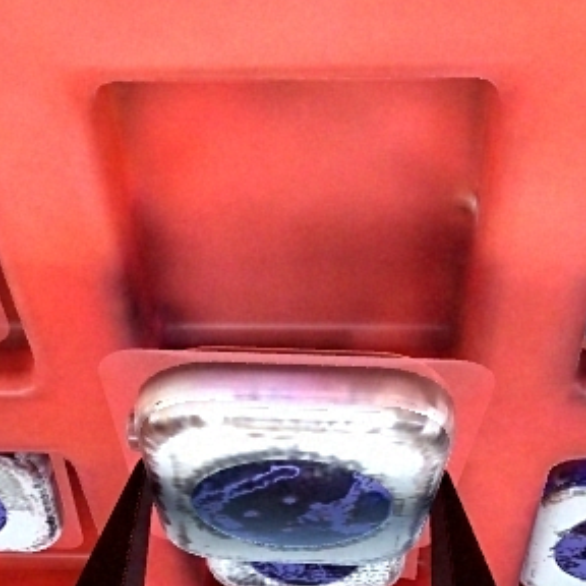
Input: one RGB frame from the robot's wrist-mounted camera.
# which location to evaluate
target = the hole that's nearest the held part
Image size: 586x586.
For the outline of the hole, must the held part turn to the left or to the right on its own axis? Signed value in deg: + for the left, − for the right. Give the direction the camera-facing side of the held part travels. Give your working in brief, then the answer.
Across its leading end, its midline runs from [150, 435] to [439, 445]
Matched to the hole, that would run from [151, 440] to [440, 440]
So it's rolled about 4° to the right
=> 4

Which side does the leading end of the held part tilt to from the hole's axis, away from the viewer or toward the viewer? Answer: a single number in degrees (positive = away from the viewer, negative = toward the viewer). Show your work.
If it were straight, the held part would be seen about 49° from end-on
It's seen about 60° from end-on
Its rear end leans 60 - 49 = 11° away from the viewer, so its leading end points toward the viewer
=> -11

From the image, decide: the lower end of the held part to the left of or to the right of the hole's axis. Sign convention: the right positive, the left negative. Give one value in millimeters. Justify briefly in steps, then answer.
Leading end at [294, 440], hole at [299, 260]
Gap along the axis ≈ 30.9 mm
Pushed straight in, it lands at [302, 290]
Its miss has a component of 4.5 px to the right
Scale that way ≈ 6.52 px/mm
Offset = 4.5 / 6.52 = 0.7 mm
=> 0.7

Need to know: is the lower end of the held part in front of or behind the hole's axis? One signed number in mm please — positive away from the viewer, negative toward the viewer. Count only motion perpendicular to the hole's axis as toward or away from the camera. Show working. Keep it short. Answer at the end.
Leading end at [294, 440], hole at [299, 260]
Gap along the axis ≈ 30.9 mm
Pushed straight in, it lands at [302, 290]
Its miss has a component of 30.6 px away from the viewer
Scale that way ≈ 5.19 px/mm
Offset = 30.6 / 5.19 = 5.9 mm
=> 5.9
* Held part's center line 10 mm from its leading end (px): [292, 507]
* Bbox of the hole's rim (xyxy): [64, 68, 524, 394]
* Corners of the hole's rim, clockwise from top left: [64, 79], [524, 68], [472, 393], [141, 394]
